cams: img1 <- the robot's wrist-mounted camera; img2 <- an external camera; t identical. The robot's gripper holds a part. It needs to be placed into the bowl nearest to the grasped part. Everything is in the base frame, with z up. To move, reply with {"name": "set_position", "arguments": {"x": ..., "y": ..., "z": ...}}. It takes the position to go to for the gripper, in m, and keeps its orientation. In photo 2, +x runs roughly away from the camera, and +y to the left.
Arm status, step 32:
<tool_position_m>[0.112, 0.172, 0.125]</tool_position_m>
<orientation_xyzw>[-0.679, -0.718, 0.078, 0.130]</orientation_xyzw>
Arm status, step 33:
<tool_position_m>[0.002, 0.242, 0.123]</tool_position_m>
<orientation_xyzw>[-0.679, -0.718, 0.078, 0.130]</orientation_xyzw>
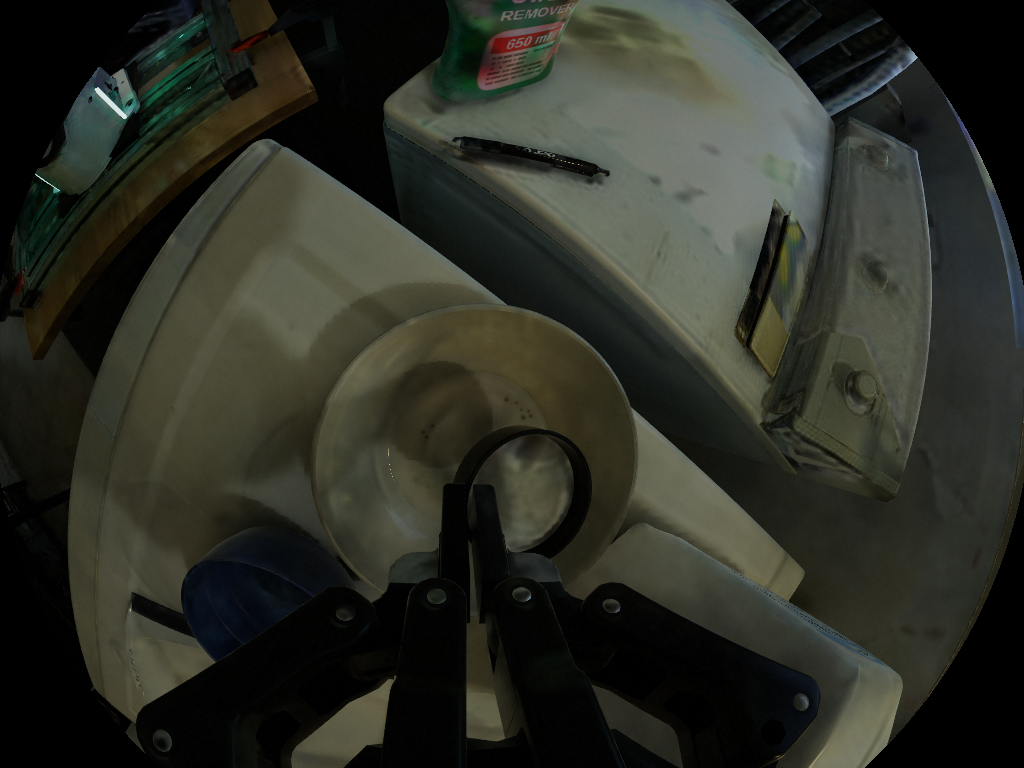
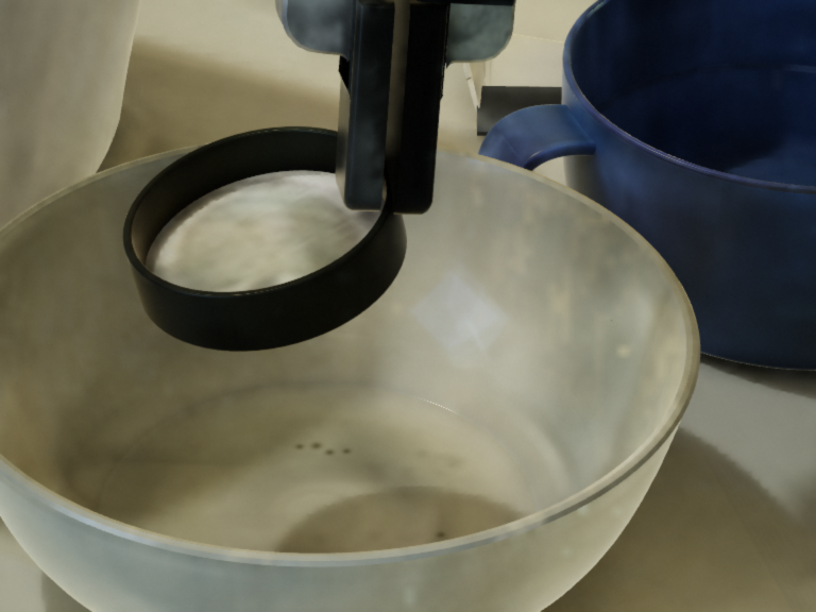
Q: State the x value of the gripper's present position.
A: 0.002 m
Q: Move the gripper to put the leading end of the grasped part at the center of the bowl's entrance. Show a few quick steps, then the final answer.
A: Now at [0.002, 0.242, 0.123]
Move by [0.002, -0.008, -0.014]
x: 0.002 + 0.002 = 0.004
y: 0.242 - 0.008 = 0.234
z: 0.123 - 0.014 = 0.109
Answer: {"name": "set_position", "arguments": {"x": 0.004, "y": 0.234, "z": 0.109}}
